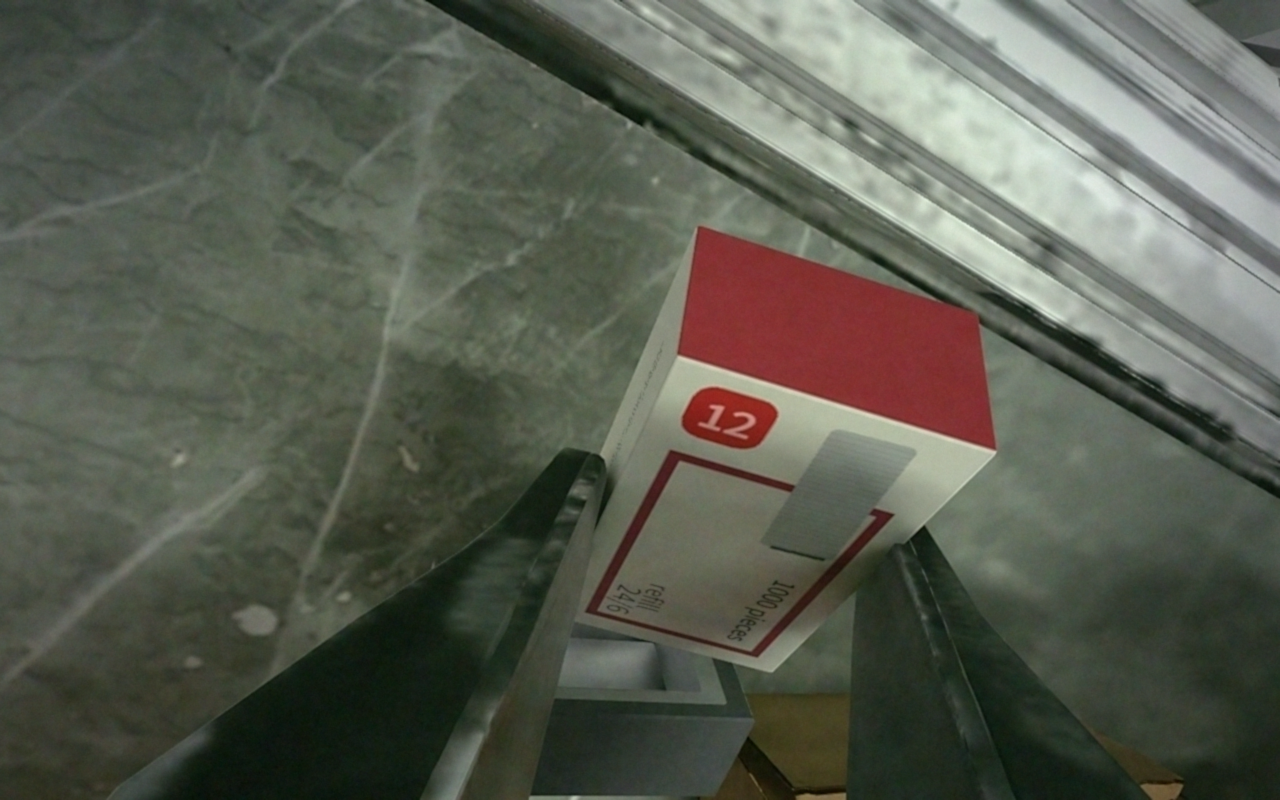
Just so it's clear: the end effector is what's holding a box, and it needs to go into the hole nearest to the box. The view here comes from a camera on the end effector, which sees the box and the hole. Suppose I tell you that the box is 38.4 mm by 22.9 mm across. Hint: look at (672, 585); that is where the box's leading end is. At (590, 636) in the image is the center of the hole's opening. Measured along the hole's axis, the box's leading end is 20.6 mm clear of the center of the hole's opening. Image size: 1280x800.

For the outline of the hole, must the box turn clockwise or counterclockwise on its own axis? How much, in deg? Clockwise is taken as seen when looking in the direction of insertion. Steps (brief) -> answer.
Across its leading end, its midline runs from (566, 556) to (775, 613)
Matched to the hole, that would run from (564, 582) to (773, 588)
So it's rolled about 14° clockwise
Answer: 14° counterclockwise
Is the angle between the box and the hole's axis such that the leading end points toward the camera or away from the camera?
away
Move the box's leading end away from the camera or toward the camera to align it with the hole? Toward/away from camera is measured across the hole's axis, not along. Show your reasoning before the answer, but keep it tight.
Leading end at (672, 585), hole at (590, 636)
Gap along the axis ≈ 20.6 mm
Pushed straight in, it lands at (638, 665)
Its miss has a component of 8.0 px toward the camera
Scale that way ≈ 3.82 px/mm
Offset = 8.0 / 3.82 = 2.1 mm
Answer: away
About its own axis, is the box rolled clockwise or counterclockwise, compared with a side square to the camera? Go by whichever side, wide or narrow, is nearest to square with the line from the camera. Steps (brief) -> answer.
Across its leading end, its midline runs from (566, 556) to (775, 613)
Square to the camera, that would run from (583, 522) to (765, 649)
So it's rolled about 23° counterclockwise
Answer: counterclockwise
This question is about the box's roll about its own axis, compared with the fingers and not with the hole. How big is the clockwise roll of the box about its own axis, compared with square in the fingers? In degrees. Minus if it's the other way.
-1
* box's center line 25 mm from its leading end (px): (720, 513)
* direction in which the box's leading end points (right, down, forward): [-0.27, 0.60, 0.76]
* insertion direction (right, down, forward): [-0.29, 0.83, 0.48]
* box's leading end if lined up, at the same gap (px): (621, 555)
